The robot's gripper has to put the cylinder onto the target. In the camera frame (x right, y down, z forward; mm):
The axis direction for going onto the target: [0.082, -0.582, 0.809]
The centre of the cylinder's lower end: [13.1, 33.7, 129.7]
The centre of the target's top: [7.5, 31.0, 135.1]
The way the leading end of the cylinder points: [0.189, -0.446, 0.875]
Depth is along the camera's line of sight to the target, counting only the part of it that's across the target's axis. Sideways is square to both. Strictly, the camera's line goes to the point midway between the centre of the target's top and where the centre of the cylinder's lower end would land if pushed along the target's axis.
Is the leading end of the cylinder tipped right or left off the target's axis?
Right

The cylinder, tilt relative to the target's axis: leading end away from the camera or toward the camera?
Away

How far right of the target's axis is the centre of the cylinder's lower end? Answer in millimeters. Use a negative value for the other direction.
6.1

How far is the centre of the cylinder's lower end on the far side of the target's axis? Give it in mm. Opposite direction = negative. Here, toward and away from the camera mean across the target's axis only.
-0.8
